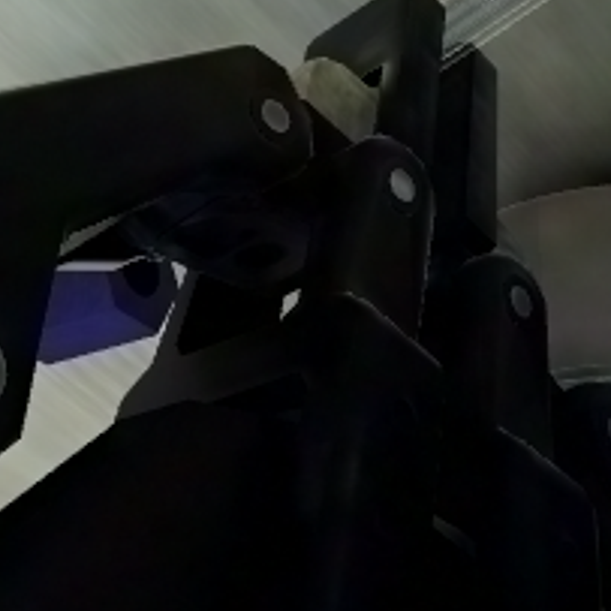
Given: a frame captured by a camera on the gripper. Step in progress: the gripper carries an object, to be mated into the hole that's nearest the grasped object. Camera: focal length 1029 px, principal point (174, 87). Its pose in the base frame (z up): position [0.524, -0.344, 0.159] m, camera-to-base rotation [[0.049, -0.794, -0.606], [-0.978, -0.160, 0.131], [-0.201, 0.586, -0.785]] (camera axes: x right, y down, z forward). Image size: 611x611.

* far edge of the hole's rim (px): (156, 257)
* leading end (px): (145, 237)
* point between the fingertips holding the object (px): (403, 48)
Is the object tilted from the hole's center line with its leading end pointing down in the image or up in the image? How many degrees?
down, 14 degrees
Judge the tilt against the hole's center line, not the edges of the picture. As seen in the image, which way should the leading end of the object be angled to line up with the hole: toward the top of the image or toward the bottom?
top
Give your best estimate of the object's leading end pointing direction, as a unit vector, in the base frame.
[-0.75, 0.65, 0.09]
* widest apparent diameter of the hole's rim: 68 px
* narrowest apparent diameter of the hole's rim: 36 px
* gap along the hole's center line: 0.42 cm
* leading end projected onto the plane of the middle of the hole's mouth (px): (125, 244)
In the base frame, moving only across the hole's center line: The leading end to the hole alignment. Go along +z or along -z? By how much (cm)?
+z, 0.04 cm
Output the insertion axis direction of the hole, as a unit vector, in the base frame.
[-0.58, 0.81, 0.00]
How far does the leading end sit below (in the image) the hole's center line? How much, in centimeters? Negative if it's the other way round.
-0.39
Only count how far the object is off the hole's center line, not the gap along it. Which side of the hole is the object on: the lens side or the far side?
the lens side
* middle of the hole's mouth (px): (139, 263)
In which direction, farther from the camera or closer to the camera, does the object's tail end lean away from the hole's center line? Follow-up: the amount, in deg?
closer, 4 degrees
